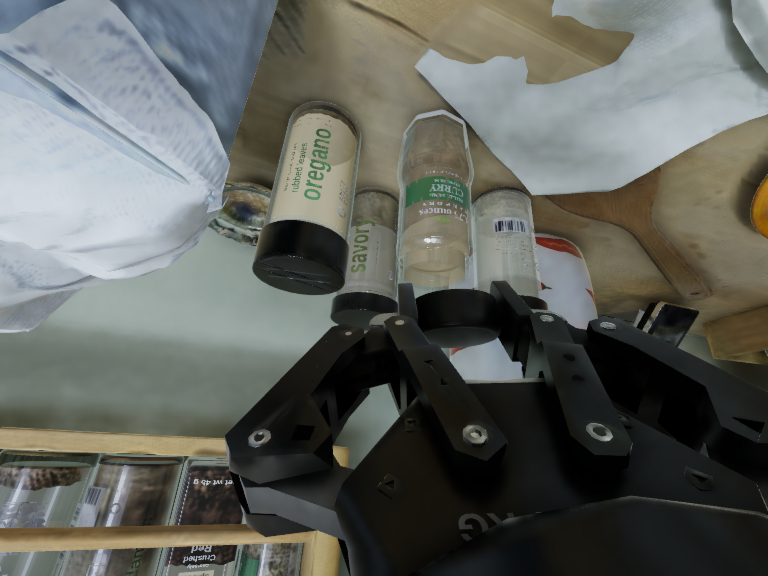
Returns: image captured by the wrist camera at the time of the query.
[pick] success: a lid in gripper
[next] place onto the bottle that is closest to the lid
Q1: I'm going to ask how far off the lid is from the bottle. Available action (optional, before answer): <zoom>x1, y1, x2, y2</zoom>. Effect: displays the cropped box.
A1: <zoom>380, 200, 560, 380</zoom>
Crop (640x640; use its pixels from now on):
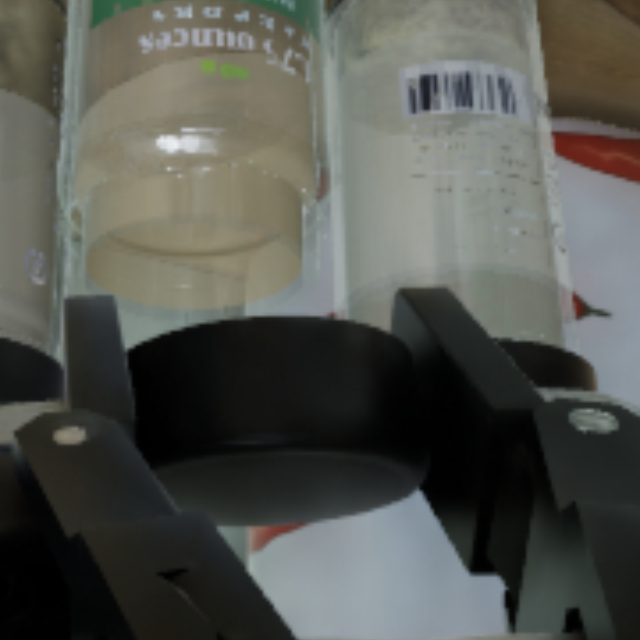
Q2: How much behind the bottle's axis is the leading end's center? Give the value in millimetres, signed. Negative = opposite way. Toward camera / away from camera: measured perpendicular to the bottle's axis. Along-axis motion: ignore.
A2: -8.8
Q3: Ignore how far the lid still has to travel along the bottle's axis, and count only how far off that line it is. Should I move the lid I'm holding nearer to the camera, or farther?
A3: I should move it farther.
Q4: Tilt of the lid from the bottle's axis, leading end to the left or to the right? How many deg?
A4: 4 degrees left
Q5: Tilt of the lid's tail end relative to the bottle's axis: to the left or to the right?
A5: right
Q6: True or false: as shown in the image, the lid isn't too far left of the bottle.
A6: True
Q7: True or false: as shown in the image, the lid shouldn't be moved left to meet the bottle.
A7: False
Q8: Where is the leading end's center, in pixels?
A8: (255, 372)
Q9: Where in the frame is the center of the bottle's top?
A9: (191, 277)
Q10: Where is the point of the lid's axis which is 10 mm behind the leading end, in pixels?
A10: (261, 443)
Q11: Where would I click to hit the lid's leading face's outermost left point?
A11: (105, 380)
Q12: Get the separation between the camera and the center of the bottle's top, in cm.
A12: 18.5 cm
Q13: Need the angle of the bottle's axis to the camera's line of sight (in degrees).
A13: 65
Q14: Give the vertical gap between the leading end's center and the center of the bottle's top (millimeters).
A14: 18.5
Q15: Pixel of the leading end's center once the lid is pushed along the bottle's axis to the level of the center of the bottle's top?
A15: (254, 250)
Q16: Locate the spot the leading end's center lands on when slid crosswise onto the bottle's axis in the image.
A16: (190, 394)
